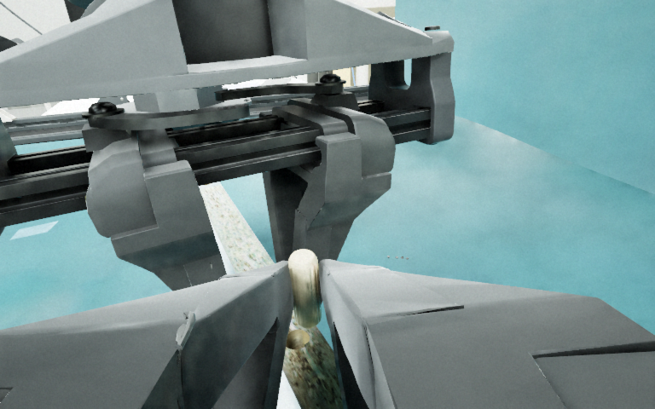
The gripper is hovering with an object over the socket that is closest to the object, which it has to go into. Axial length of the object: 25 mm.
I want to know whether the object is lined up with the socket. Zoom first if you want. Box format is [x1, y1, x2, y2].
[230, 200, 390, 360]
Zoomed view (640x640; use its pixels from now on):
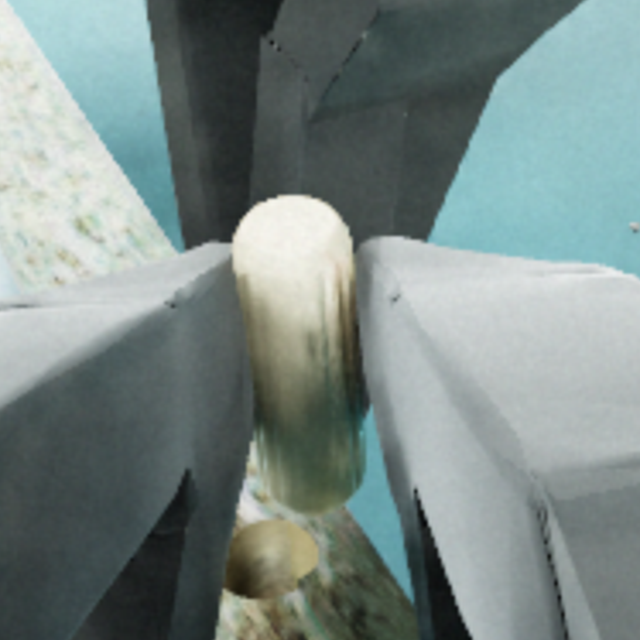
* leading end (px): [314, 486]
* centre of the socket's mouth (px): [266, 557]
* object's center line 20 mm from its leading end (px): [294, 276]
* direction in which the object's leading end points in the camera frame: [0.04, 0.85, 0.52]
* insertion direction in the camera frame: [0.05, 0.91, 0.42]
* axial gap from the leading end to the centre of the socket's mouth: 7.0 mm
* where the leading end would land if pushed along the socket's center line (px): [320, 558]

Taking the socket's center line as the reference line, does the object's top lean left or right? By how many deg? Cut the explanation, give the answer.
0 degrees

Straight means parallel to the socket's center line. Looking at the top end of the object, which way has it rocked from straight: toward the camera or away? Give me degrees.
Toward the camera, 7°

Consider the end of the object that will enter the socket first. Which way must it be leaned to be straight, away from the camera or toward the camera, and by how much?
Toward the camera, 7°

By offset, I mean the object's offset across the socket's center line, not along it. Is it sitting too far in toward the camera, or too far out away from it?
Too far in toward the camera

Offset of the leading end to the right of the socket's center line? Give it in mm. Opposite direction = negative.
4.0

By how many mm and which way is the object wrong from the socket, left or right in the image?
4.0 mm right
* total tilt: 7 degrees
